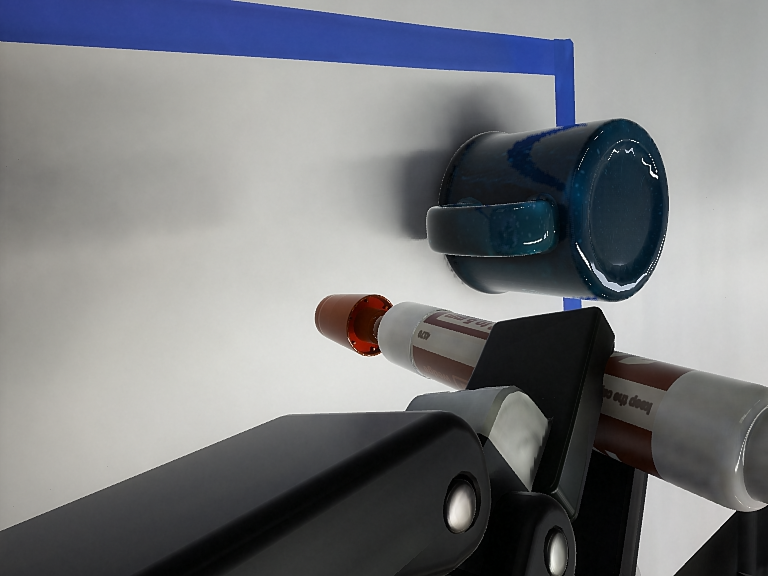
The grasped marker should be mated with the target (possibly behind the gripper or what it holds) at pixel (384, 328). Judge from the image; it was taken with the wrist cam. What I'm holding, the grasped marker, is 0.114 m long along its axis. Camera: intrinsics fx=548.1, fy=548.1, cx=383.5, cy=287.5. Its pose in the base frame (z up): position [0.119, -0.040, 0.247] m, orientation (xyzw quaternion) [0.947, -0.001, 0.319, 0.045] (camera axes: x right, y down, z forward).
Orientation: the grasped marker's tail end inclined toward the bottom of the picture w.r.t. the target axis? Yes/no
yes
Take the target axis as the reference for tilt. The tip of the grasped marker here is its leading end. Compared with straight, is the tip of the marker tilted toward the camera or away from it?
The tip is tilted 7° away from the camera.
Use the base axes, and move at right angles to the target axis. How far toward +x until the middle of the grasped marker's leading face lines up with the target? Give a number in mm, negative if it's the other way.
0
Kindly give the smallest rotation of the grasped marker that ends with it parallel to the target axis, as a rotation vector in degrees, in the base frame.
[-1, 8, 0]
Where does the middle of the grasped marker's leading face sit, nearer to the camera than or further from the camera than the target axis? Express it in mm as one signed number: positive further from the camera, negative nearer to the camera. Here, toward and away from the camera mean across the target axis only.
0
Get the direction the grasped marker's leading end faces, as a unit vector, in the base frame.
[0.14, 0.01, -0.99]
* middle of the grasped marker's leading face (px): [405, 333]
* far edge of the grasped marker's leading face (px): [430, 339]
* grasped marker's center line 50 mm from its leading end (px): [537, 377]
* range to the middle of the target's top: 16.1 cm
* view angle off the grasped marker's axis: 33°
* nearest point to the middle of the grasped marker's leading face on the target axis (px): [406, 333]
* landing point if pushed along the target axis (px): [383, 328]
